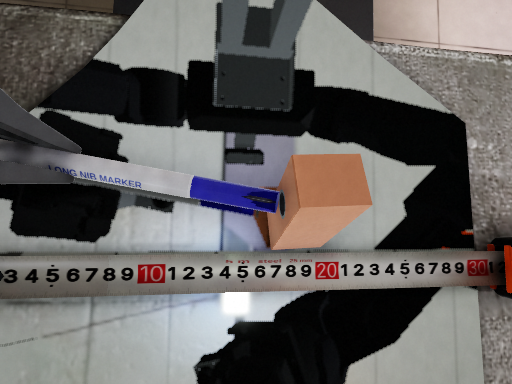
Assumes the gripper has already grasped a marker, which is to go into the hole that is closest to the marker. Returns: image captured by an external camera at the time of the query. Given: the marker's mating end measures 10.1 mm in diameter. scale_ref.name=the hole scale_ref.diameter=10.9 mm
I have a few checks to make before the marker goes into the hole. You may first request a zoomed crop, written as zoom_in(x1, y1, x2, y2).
zoom_in(190, 150, 310, 270)
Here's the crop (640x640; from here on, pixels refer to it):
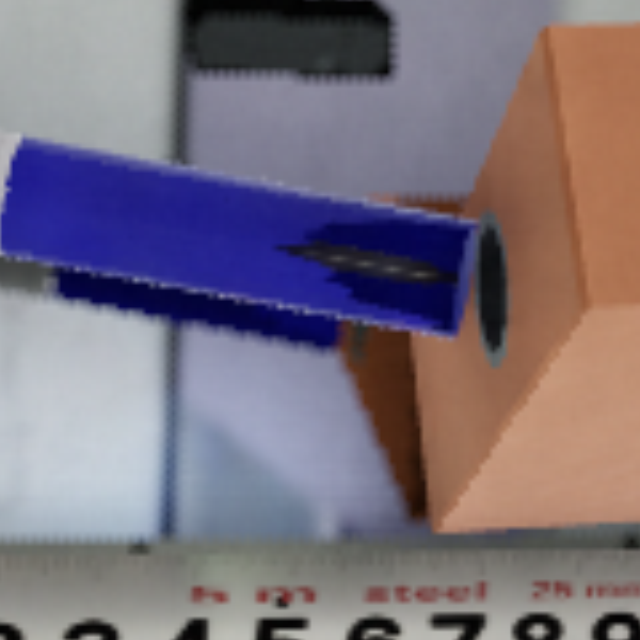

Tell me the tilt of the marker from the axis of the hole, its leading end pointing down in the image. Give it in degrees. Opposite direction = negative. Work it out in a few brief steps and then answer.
Leading end at (464, 279)
30 mm back along its center line: (112, 214)
If it were straight, that would be at (104, 293)
The difference has a component of 79.2 px up in the image
At about 12.11 px/mm, that's 79.2 / 12.11 = 6.5 mm
Its tail end leans asin(6.5 / 30) = 13° that way, so its leading end points down in the image
=> 13

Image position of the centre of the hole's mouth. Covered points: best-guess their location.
(491, 288)

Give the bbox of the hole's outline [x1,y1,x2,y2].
[477, 224, 505, 353]

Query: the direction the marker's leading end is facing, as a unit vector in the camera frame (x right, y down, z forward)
[0.98, 0.18, 0.04]

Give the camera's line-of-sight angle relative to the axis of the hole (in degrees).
78 degrees

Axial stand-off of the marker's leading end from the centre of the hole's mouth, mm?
2.6 mm

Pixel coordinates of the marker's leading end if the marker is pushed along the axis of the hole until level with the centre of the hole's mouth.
(494, 278)
